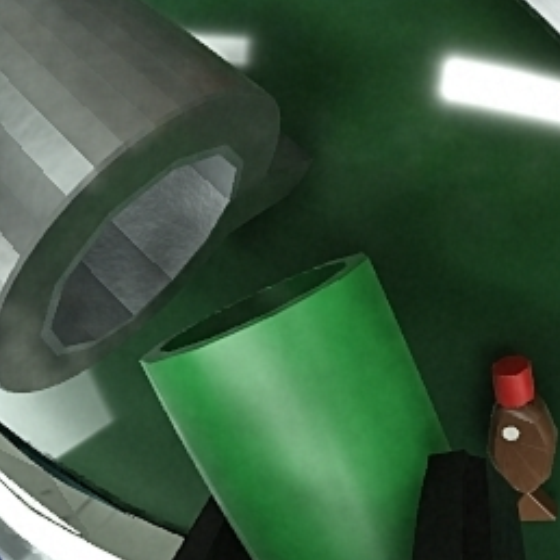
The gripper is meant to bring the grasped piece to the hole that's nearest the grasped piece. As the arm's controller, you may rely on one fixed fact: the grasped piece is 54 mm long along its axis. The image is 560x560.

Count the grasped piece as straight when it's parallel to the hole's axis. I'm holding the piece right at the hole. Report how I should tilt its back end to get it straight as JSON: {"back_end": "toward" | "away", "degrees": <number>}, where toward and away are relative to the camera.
{"back_end": "toward", "degrees": 14}
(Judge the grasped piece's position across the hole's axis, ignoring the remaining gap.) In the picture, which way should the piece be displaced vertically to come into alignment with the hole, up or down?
Down
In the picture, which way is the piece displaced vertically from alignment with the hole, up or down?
Up
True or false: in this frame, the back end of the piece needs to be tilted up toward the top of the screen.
True
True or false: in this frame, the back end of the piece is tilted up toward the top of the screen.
False
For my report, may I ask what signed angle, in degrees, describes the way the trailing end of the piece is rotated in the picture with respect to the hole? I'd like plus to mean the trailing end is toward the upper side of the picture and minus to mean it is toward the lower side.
-22°
